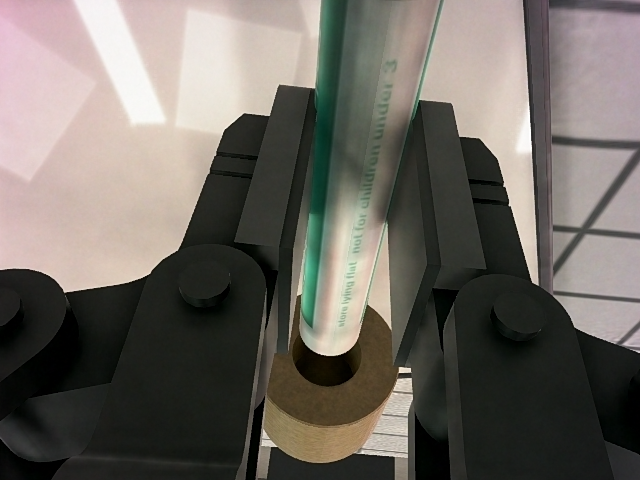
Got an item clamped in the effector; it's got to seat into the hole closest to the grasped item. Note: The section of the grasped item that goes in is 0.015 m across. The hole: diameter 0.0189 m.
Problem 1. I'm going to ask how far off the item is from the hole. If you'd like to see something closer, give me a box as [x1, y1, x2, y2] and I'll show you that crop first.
[240, 210, 470, 440]
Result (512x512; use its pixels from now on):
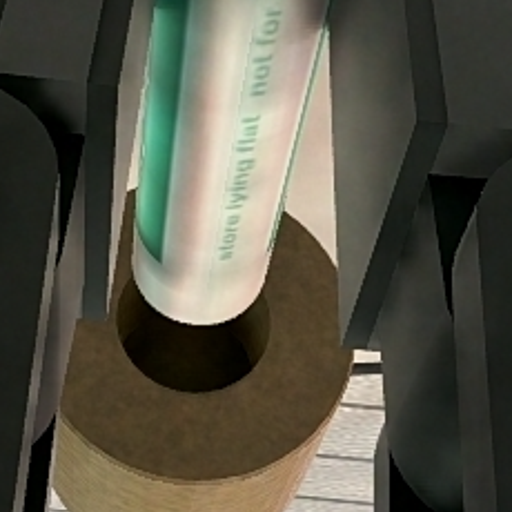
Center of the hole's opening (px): (193, 318)
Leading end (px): (198, 268)
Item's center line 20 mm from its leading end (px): (214, 169)
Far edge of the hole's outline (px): (205, 250)
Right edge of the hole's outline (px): (270, 332)
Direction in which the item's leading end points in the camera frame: [-0.07, 0.63, 0.77]
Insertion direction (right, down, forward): [-0.07, 0.60, 0.80]
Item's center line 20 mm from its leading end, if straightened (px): (214, 175)

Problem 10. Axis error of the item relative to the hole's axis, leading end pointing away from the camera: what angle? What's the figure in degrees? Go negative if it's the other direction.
-2

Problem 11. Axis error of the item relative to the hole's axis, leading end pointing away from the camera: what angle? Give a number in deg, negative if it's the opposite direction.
-2
